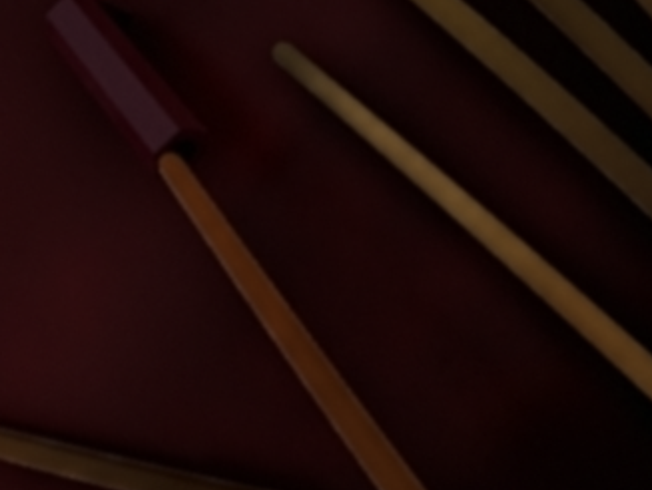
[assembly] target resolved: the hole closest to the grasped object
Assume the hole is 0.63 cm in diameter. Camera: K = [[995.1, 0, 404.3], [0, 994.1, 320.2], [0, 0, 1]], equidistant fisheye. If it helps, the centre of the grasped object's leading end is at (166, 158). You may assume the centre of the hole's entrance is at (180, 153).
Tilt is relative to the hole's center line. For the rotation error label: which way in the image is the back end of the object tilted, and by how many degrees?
Left, 3°
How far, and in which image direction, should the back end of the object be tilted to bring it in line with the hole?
3° to the right
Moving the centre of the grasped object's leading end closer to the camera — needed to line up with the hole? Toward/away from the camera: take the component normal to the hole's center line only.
no
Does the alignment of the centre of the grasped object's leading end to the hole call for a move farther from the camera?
yes
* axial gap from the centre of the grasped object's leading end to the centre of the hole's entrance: 2.1 mm
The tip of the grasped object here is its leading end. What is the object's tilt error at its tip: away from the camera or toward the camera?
The tip is off by 3° toward the camera.
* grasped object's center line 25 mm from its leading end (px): (236, 259)
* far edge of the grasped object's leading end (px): (170, 164)
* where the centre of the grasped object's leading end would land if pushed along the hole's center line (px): (160, 151)
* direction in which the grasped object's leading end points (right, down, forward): [-0.58, -0.75, 0.32]
